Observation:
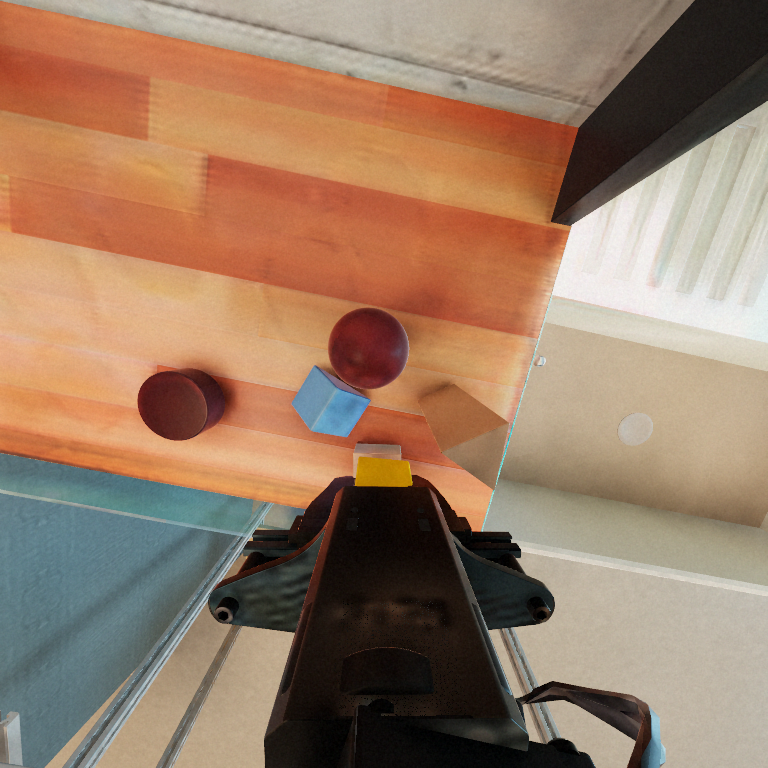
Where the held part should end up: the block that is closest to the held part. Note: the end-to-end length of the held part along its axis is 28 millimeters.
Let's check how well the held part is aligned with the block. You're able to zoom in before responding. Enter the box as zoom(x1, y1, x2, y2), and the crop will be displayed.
zoom(300, 410, 420, 530)
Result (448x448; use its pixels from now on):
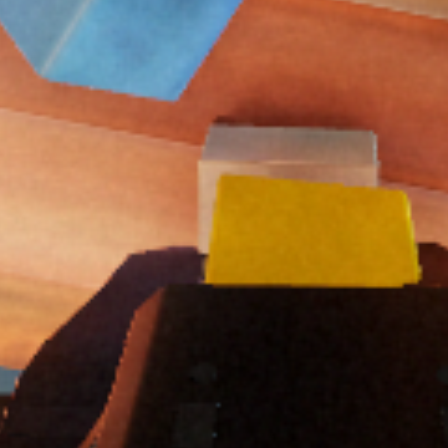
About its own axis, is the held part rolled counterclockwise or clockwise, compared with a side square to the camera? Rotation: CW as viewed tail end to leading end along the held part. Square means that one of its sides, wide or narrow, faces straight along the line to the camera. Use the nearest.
Clockwise
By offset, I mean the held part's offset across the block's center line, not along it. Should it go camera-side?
No.
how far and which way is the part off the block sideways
2.5 mm right
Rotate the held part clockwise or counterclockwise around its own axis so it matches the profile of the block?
Counterclockwise
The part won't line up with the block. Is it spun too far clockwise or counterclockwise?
It's spun 5° too far clockwise.
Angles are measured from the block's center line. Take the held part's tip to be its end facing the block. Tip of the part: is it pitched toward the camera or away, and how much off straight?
Toward, 11°
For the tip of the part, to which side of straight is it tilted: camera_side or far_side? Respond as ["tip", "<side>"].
["tip", "camera_side"]
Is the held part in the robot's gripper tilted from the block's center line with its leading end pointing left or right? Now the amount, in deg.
Left, 2 degrees
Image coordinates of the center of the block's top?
(286, 245)
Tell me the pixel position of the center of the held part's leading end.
(302, 254)
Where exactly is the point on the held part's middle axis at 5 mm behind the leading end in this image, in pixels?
(302, 277)
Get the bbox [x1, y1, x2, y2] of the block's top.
[195, 158, 380, 330]
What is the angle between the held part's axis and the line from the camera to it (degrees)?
41 degrees
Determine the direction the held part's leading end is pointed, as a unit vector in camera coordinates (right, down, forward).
[-0.01, -0.36, 0.93]
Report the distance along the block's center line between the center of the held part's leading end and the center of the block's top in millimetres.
5.8 mm
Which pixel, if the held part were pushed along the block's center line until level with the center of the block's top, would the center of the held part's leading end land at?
(302, 235)
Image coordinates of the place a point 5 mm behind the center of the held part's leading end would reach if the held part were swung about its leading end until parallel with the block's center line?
(301, 272)
